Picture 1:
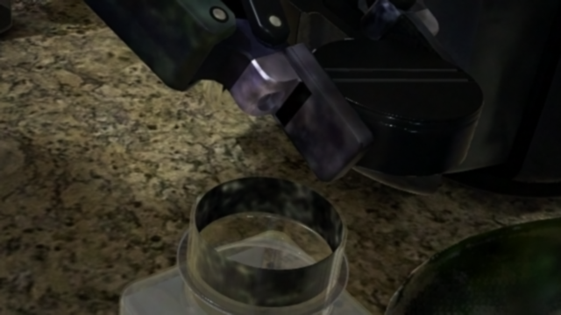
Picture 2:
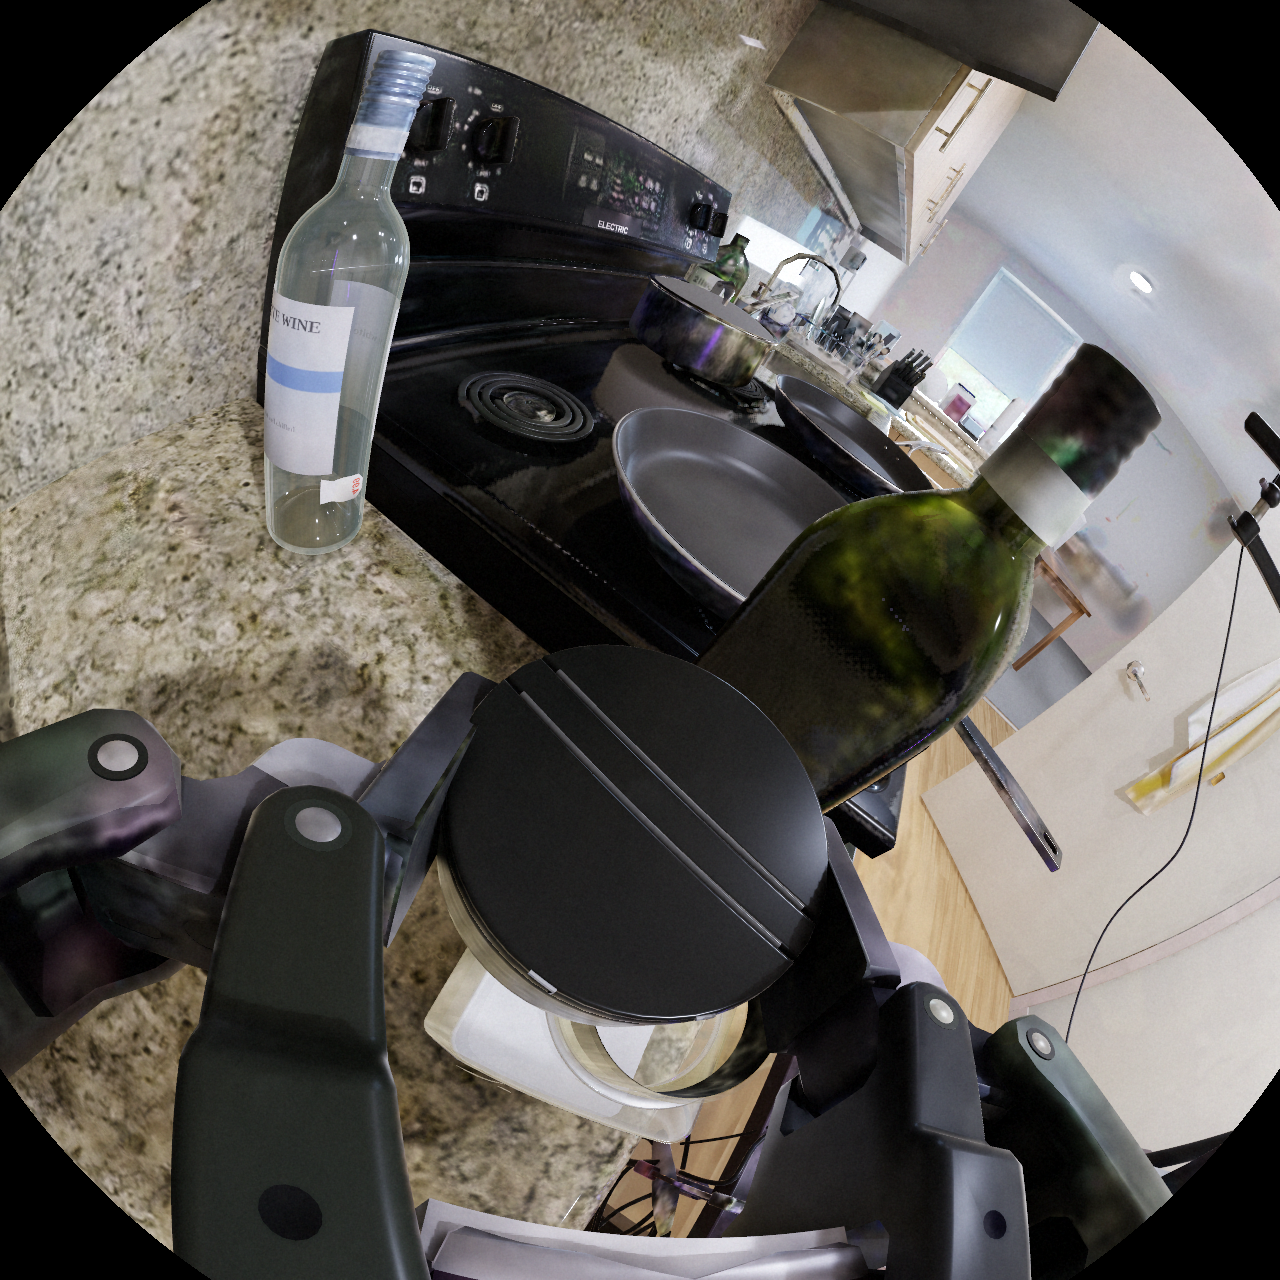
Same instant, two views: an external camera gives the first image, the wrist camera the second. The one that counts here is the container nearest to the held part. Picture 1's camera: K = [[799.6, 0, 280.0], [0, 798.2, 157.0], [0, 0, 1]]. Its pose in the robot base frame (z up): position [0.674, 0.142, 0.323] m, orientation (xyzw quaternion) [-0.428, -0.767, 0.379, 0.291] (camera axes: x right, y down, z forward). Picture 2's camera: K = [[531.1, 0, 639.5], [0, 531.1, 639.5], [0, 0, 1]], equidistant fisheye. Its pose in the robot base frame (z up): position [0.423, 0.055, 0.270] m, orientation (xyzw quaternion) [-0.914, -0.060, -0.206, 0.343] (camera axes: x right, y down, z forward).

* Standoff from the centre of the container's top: 28 mm
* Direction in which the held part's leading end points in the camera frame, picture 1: [-0.17, 0.84, 0.51]

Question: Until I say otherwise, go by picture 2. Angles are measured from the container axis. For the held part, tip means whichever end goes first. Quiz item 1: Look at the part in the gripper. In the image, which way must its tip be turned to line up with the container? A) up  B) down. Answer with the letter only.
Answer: A

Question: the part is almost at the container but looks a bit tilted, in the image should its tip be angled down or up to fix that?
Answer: its tip should be angled up.
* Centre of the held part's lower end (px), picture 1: (382, 129)
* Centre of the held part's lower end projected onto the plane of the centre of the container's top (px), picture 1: (366, 199)
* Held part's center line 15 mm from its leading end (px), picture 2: (649, 820)
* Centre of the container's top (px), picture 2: (697, 993)
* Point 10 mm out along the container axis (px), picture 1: (273, 194)
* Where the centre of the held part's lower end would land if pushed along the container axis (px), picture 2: (561, 891)

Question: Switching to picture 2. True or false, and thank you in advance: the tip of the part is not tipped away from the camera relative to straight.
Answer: False

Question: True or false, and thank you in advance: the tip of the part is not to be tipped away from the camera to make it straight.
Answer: True

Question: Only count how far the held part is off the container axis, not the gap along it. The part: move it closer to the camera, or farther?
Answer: Farther

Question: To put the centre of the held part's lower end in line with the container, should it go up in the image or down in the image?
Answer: Down
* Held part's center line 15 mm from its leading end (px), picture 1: (393, 89)
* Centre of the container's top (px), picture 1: (269, 219)
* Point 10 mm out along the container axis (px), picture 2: (723, 989)
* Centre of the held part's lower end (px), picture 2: (613, 854)
